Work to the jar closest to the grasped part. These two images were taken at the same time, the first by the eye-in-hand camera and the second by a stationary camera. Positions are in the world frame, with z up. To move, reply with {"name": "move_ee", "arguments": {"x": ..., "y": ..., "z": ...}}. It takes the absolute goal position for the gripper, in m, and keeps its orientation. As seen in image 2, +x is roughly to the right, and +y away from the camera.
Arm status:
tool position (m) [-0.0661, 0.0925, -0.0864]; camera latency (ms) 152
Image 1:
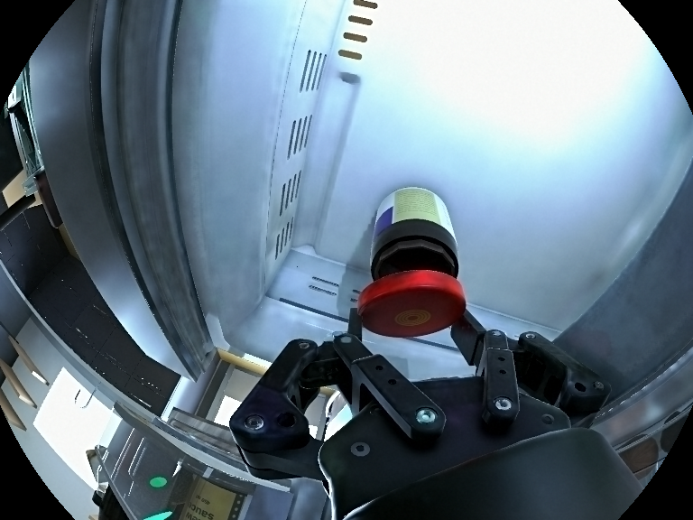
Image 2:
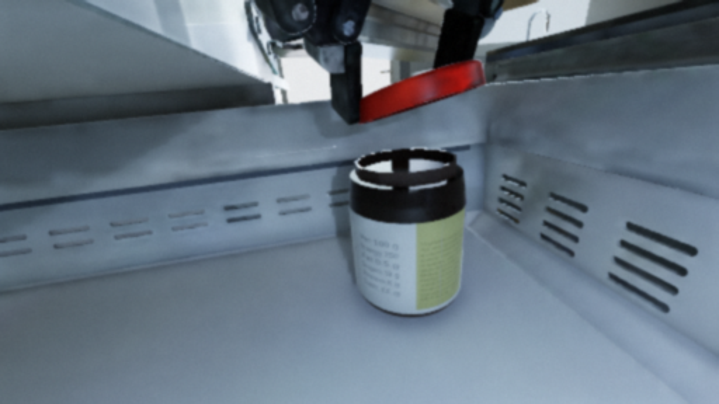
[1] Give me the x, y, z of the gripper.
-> [-0.0661, 0.0925, -0.0864]
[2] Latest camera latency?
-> 152 ms
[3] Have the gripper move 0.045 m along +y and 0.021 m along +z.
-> {"name": "move_ee", "arguments": {"x": -0.0661, "y": 0.1375, "z": -0.0654}}
